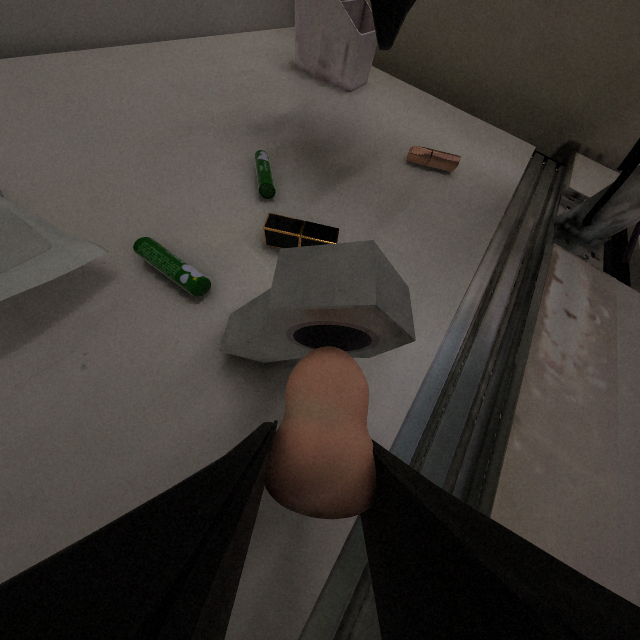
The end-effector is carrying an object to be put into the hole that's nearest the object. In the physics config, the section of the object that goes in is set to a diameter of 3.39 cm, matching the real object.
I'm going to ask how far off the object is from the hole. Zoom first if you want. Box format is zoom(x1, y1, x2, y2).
zoom(170, 260, 500, 590)
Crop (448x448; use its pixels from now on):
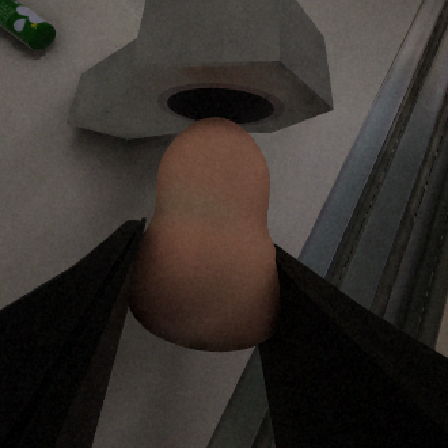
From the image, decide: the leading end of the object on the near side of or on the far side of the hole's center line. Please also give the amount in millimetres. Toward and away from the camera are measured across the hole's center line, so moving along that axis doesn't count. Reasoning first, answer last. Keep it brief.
Leading end at (217, 117), hole at (219, 109)
Gap along the axis ≈ 3.8 mm
Pushed straight in, it lands at (218, 107)
Its miss has a component of 1.7 px to the near side
Scale that way ≈ 0.94 px/mm
Offset = 1.7 / 0.94 = 1.8 mm
So: near side, 1.8 mm
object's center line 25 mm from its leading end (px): (212, 197)
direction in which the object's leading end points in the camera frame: [0.09, -0.90, 0.42]
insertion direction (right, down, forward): [0.08, -0.90, 0.42]
